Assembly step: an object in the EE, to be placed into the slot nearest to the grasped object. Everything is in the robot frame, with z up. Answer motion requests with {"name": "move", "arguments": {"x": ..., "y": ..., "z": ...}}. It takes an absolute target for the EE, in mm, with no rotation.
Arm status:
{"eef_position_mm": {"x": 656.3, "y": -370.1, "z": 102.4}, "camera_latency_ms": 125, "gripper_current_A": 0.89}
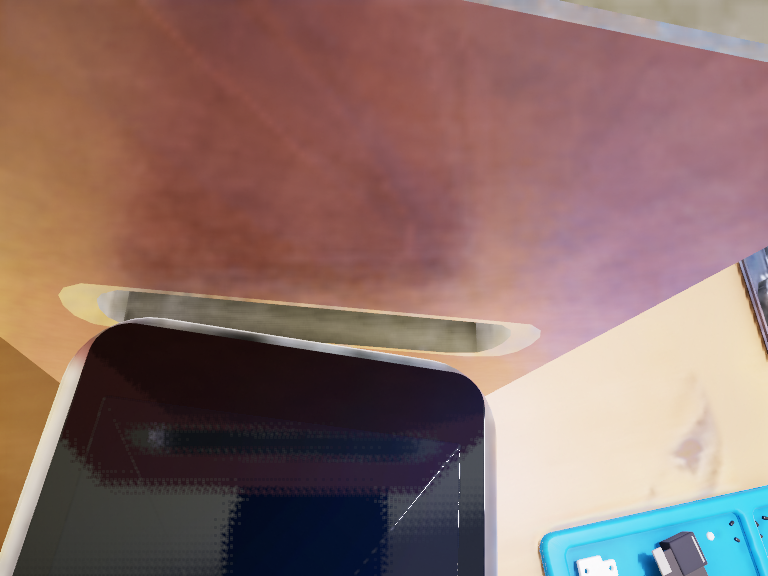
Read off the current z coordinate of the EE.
102.4 mm
